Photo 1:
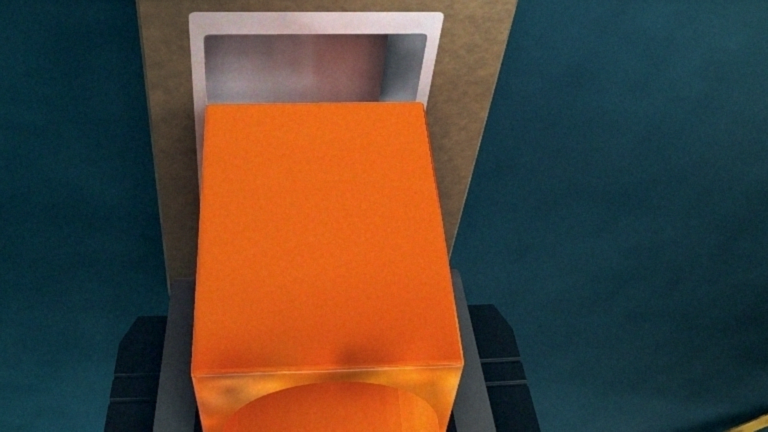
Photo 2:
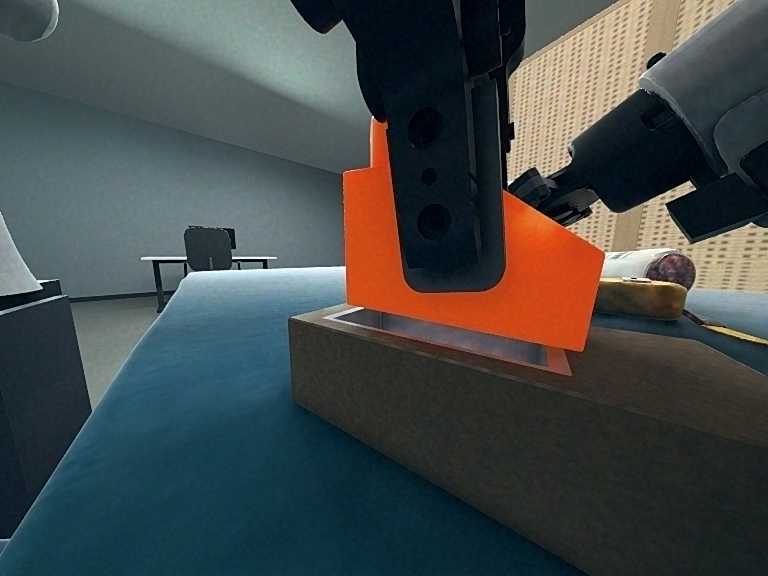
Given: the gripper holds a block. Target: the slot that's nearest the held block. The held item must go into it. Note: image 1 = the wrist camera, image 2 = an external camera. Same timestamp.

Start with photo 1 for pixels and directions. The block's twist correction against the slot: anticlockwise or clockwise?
The twist correction is clockwise.

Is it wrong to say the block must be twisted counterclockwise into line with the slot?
Yes

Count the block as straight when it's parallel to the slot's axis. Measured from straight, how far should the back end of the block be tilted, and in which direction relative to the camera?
2°, toward the camera

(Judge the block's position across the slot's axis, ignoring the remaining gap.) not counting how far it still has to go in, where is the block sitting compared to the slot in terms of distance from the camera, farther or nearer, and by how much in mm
farther, 5 mm

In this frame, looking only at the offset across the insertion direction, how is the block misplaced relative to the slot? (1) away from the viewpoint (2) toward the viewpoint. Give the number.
1

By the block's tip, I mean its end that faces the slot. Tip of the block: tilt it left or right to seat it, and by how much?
Left by 4°
